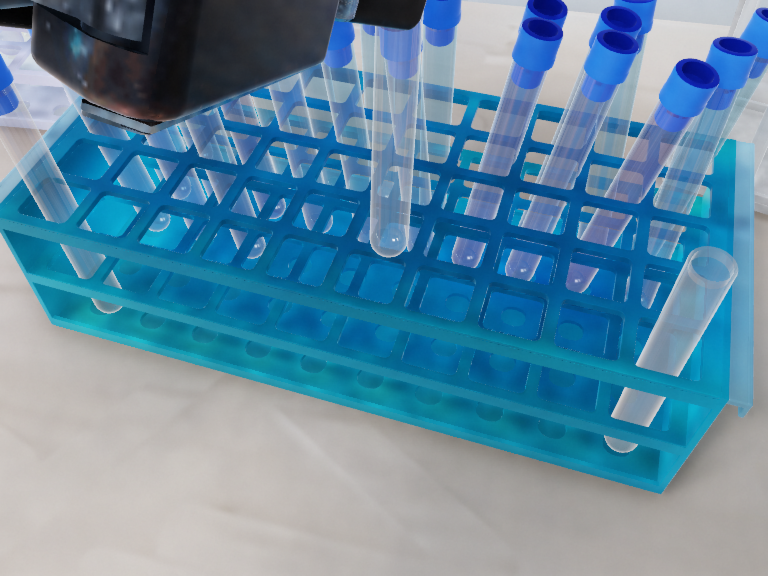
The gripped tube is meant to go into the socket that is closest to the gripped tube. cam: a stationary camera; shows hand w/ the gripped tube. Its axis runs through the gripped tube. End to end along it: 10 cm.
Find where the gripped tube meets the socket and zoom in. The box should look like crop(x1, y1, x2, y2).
crop(230, 140, 480, 390)
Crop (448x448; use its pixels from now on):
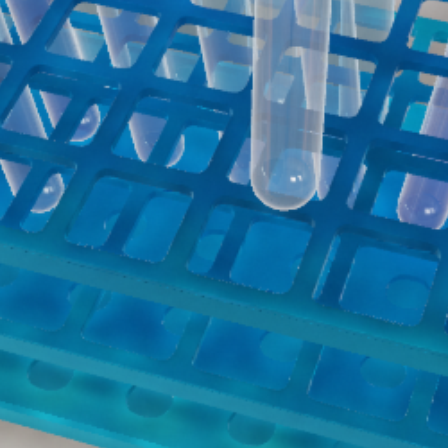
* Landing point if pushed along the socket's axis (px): (283, 225)
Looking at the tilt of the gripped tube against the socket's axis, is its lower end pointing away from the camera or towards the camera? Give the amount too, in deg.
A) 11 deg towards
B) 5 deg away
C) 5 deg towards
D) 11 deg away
A
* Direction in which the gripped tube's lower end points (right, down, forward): [-0.03, 0.76, 0.64]
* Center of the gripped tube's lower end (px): (283, 203)
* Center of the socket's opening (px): (251, 243)
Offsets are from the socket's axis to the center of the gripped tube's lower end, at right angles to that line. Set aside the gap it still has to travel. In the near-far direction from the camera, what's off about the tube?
It's too far from the camera.
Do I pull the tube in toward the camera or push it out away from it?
Pull it in toward the camera, 4 mm.
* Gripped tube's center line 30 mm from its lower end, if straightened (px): (283, 74)
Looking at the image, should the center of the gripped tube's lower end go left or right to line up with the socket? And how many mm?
Left, 6 mm
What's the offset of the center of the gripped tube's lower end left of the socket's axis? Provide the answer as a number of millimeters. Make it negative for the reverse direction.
-6
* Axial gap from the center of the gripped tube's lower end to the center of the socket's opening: 6 mm
